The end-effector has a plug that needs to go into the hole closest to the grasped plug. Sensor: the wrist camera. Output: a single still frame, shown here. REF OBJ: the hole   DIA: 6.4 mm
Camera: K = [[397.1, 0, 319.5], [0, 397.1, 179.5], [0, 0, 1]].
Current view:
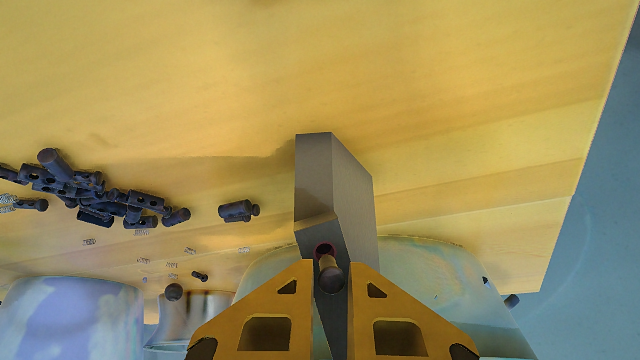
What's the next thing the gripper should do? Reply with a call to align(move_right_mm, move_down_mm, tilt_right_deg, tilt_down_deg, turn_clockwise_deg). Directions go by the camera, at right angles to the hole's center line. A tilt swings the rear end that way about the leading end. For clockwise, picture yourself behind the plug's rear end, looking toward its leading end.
align(0.2, 0.2, 0, -1, 0)
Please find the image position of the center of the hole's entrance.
(324,252)
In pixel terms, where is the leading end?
(327,262)
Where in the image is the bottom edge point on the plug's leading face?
(327,270)
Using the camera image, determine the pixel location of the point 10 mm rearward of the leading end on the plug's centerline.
(329,273)
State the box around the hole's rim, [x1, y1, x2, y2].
[315, 243, 334, 262]
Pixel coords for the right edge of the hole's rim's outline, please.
(334,252)
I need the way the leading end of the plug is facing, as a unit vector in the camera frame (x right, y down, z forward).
[-0.06, -0.09, 0.99]
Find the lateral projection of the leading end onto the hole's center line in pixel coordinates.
(327,263)
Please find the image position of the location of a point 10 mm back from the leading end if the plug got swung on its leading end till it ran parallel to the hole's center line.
(329,272)
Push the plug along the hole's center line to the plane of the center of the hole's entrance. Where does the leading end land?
(324,252)
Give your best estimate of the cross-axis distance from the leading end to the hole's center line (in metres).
0.000
